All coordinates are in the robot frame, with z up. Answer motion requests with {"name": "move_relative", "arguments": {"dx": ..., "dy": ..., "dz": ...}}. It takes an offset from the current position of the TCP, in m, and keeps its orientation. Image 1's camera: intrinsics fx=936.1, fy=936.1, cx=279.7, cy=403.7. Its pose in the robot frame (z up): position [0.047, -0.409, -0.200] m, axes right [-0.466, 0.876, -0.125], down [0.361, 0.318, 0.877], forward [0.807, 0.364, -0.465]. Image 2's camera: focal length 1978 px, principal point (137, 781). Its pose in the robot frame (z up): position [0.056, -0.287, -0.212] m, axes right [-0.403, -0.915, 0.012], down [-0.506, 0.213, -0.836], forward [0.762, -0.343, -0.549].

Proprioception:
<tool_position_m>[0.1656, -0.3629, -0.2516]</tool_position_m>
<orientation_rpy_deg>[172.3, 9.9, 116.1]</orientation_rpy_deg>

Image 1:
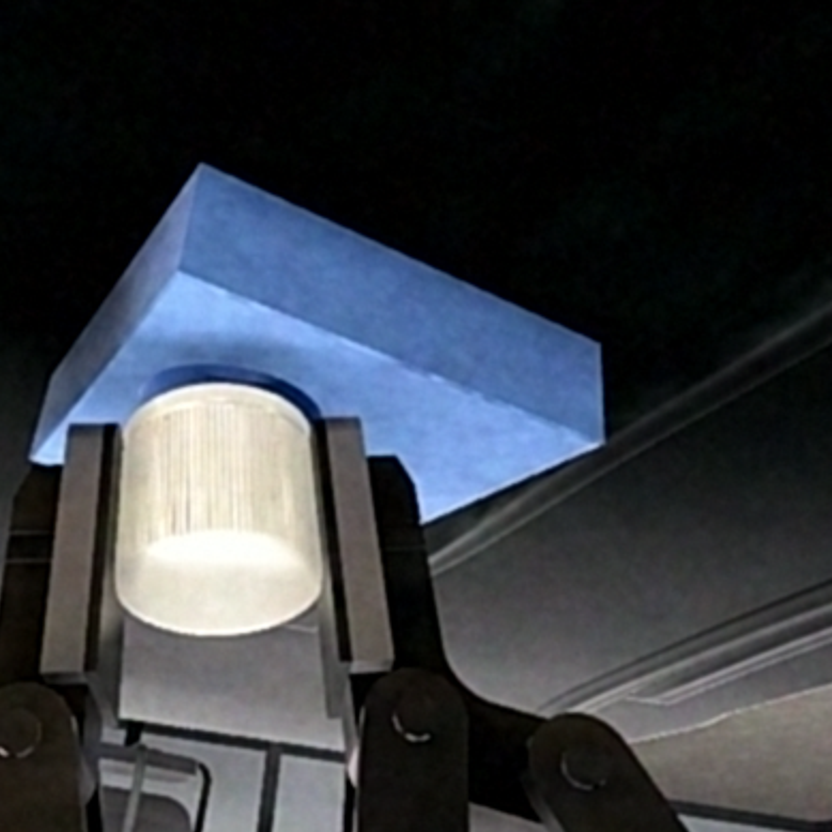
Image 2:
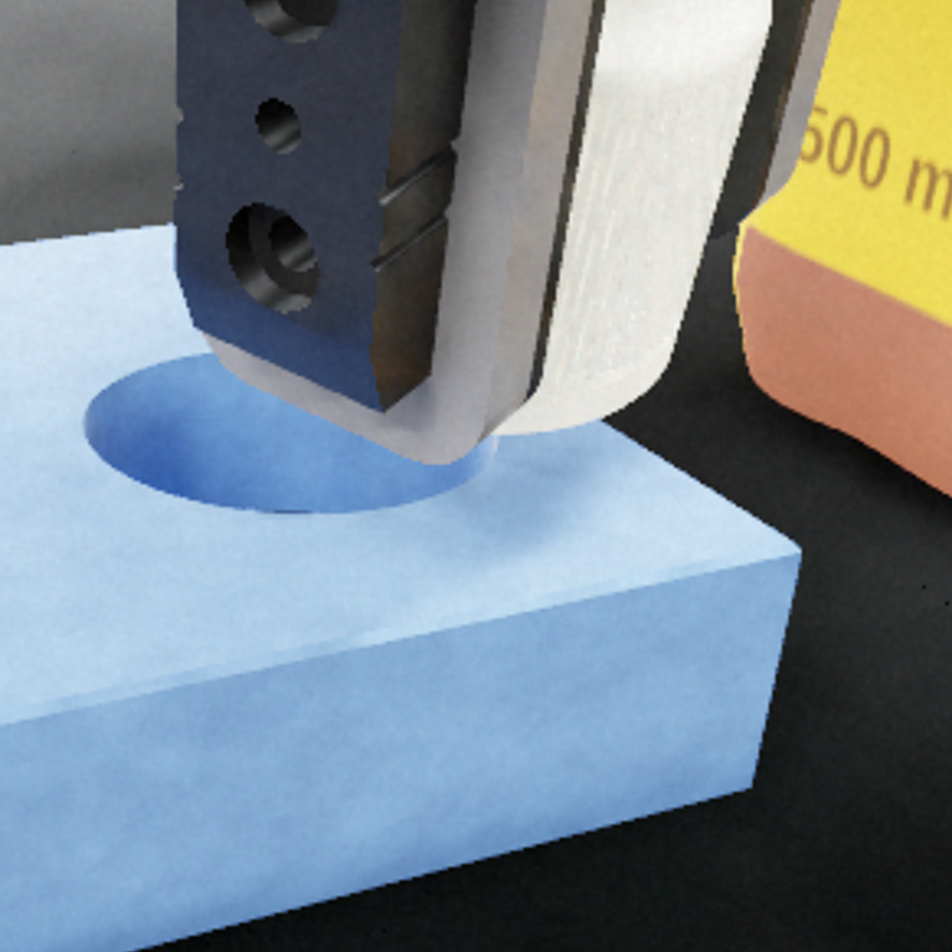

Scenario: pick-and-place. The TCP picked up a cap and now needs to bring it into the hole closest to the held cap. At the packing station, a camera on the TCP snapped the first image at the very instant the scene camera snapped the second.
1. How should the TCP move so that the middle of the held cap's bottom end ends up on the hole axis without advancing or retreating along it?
{"name": "move_relative", "arguments": {"dx": 0.0132, "dy": 0.0063, "dz": 0.0000}}
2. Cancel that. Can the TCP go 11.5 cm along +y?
{"name": "move_relative", "arguments": {"dx": 0.0000, "dy": 0.1150, "dz": 0.0000}}
